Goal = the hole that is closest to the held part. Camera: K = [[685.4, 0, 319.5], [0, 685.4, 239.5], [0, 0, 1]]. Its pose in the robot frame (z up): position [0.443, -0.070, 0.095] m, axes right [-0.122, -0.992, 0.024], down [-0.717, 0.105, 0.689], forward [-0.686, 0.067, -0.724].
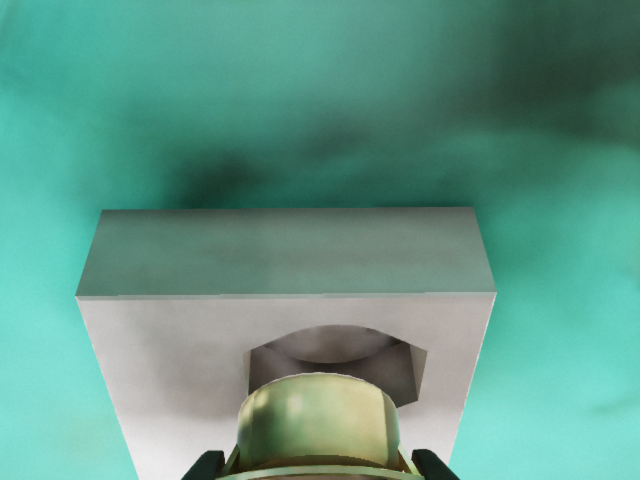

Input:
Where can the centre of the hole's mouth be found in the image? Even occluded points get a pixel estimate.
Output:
x=334, y=378
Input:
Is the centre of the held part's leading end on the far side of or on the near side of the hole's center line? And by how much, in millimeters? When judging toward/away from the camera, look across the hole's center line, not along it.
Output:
2.1 mm to the far side
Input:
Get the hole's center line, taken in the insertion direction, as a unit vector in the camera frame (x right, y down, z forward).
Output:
[-0.02, -0.69, 0.72]
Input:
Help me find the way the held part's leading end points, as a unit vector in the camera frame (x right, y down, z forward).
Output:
[-0.02, -0.75, 0.66]
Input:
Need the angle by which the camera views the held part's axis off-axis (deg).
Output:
62
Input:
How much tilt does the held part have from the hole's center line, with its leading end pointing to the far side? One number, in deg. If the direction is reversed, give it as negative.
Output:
-5
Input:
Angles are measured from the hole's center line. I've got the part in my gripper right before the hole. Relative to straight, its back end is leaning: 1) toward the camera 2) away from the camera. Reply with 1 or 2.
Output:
2
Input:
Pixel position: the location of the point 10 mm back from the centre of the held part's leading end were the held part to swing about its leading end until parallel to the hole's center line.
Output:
x=319, y=460
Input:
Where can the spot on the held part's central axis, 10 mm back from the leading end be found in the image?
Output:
x=318, y=463
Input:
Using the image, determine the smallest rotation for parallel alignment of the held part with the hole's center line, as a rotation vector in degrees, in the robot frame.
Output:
[1, 5, 0]
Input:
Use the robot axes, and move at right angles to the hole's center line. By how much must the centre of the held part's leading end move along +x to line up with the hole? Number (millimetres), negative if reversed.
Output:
1.8
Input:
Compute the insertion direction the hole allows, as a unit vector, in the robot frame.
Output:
[0.00, 0.00, -1.00]
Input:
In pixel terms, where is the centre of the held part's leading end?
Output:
x=317, y=405
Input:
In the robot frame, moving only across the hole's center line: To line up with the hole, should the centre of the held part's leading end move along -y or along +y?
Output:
-y
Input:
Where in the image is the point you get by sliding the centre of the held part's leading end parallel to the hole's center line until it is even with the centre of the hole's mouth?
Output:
x=317, y=385
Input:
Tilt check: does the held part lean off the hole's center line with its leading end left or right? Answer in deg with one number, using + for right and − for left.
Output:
1
